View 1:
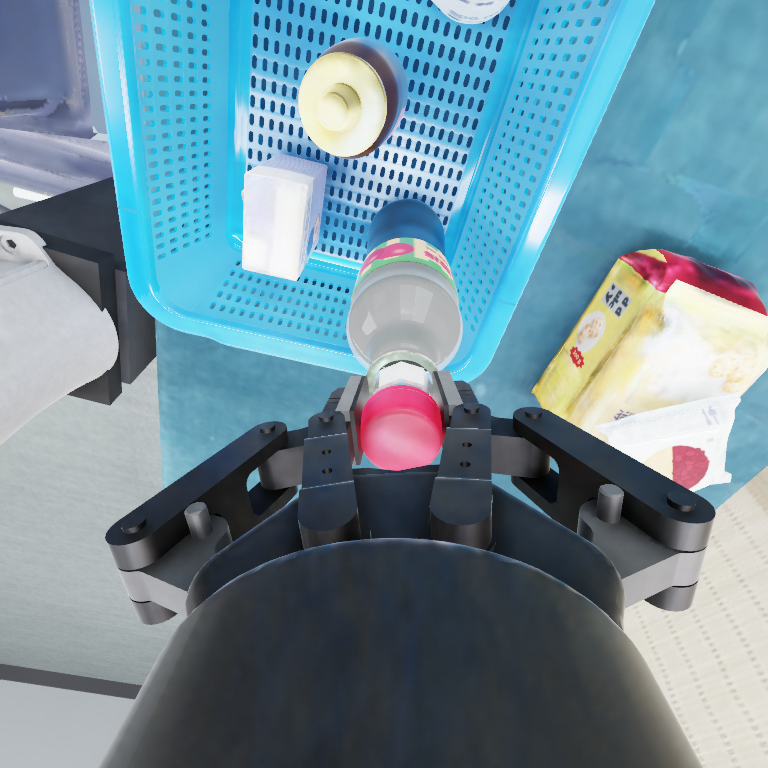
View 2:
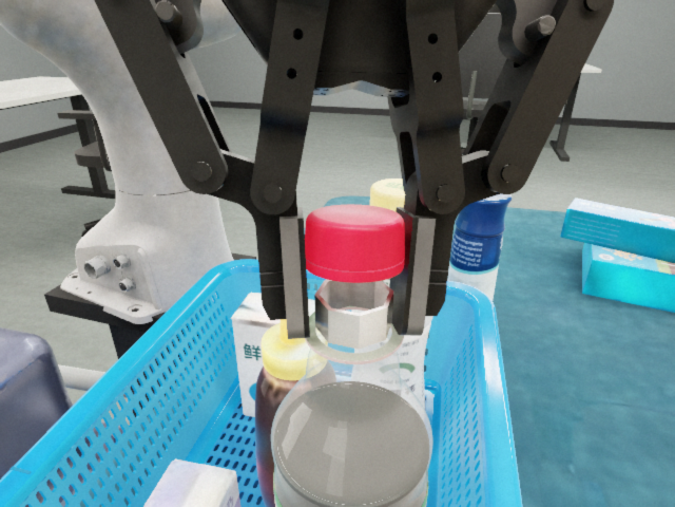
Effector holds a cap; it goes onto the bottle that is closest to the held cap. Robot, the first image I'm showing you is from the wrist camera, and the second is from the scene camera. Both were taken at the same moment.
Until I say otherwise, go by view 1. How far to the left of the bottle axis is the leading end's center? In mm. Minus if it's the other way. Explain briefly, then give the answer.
Leading end at (401, 419), bottle at (402, 403)
Gap along the axis ≈ 10.2 mm
Pushed straight on, it lands at (401, 403)
Its miss has a component of 1.2 px to the left
Scale that way ≈ 2.46 px/mm
Offset = 1.2 / 2.46 = 0.5 mm
Final answer: 0.5
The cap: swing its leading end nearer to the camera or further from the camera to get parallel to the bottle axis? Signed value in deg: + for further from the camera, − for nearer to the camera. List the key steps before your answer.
Leading end at (401, 419)
10 mm back along its center line: (401, 434)
If it were straight, that would be at (400, 437)
The difference has a component of 2.9 px nearer to the camera
At about 2.03 px/mm, that's 2.9 / 2.03 = 1.4 mm
Its rear end leans asin(1.4 / 10) = 8° that way, so its leading end points further from the camera
Final answer: -8
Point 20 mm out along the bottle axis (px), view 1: (402, 437)
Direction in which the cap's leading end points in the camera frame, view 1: [0.03, -0.46, 0.89]
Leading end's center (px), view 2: (353, 264)
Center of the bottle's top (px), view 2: (354, 293)
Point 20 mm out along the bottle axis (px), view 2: (356, 235)
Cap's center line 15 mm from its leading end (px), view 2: (355, 216)
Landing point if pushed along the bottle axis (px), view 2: (353, 292)
